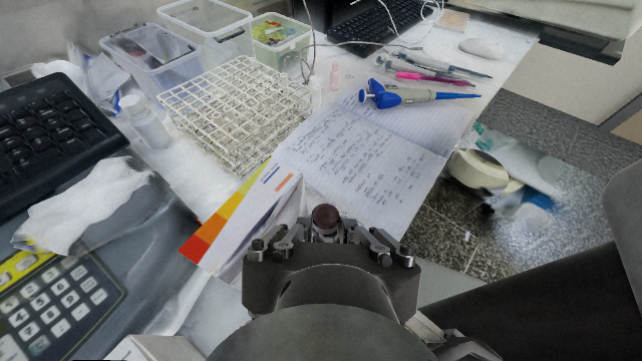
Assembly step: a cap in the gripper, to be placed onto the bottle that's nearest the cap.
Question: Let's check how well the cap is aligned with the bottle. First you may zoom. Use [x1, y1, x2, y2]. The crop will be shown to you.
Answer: [260, 170, 370, 280]
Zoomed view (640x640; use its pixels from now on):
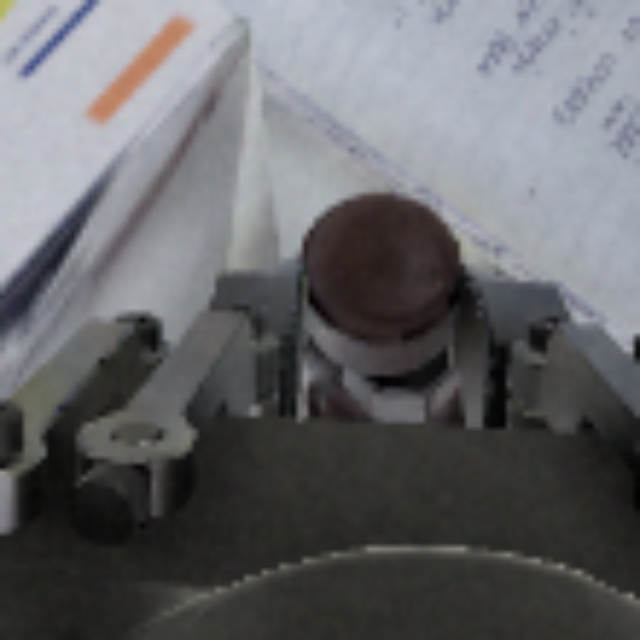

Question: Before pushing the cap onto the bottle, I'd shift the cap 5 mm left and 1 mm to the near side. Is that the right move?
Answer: No. That move goes the wrong way. Shift the cap 5 mm right and 1 mm to the near side. Then slide it straight on.

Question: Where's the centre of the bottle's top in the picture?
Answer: (404, 340)

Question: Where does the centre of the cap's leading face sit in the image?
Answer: (380, 301)

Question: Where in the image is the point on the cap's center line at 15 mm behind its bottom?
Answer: (383, 262)

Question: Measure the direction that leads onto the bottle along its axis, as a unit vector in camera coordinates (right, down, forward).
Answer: [-0.02, 0.57, 0.82]

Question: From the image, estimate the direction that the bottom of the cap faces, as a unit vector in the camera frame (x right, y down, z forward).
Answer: [-0.02, 0.57, 0.82]

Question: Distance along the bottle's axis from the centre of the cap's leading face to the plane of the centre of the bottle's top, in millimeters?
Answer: Hard to tell from this far: about 0 to 24 mm. A closer look would help.

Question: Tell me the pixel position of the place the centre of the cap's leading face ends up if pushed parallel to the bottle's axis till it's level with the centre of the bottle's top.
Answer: (377, 329)
